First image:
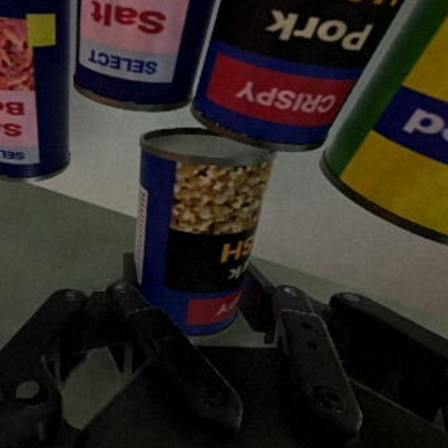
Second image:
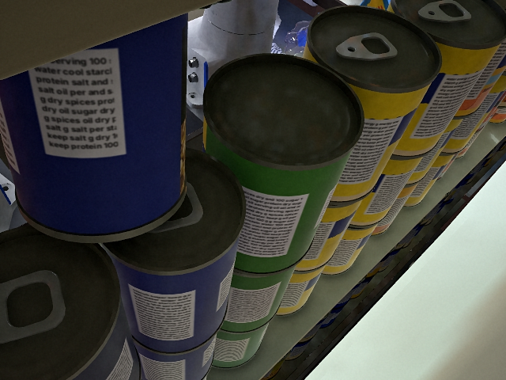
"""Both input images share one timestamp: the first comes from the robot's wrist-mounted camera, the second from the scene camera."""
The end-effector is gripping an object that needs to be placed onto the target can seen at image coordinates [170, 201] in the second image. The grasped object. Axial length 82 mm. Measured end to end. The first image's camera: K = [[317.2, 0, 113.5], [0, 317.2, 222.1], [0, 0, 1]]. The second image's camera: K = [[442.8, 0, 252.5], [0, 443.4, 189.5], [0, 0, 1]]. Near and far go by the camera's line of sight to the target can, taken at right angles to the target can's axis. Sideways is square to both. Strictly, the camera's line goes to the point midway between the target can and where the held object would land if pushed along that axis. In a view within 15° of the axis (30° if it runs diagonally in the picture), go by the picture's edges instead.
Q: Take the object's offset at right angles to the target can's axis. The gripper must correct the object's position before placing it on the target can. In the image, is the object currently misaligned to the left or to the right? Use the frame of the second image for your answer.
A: To the left

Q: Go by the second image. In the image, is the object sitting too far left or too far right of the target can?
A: Left

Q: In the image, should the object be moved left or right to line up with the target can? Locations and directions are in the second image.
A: Right

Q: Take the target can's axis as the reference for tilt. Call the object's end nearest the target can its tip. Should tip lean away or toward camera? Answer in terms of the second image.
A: away

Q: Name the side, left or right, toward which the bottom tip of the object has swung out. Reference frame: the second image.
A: left
